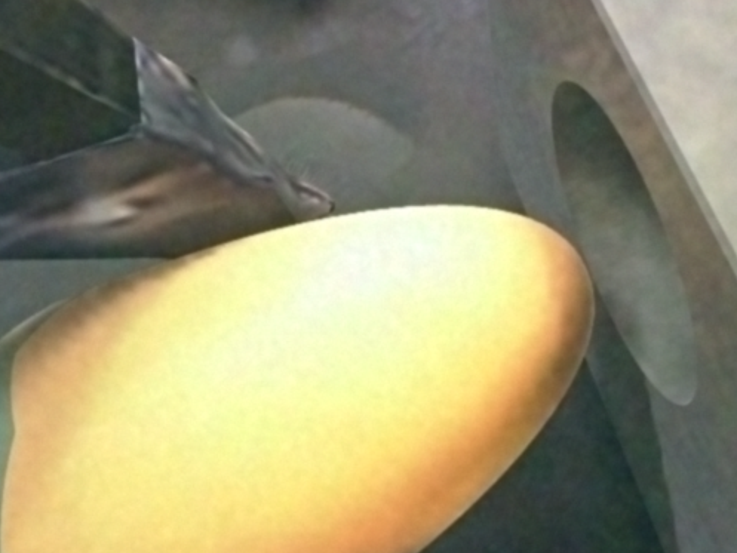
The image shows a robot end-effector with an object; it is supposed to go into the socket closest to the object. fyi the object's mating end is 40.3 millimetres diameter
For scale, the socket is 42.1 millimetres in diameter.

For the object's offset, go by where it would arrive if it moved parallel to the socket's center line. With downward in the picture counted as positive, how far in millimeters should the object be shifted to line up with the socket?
-1.9 mm
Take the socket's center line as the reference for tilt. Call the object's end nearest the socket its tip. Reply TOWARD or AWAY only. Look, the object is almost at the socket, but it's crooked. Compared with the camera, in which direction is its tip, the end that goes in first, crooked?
TOWARD
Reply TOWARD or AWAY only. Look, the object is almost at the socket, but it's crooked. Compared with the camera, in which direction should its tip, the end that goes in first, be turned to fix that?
AWAY
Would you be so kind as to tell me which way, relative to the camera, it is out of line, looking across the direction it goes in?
Away from the camera
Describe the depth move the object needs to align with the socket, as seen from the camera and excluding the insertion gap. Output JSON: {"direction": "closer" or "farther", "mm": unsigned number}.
{"direction": "closer", "mm": 4.7}
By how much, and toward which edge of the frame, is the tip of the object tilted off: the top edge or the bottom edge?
4° toward the top edge
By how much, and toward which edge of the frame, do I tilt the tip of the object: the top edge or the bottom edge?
4° toward the bottom edge
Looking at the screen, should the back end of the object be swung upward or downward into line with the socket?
upward
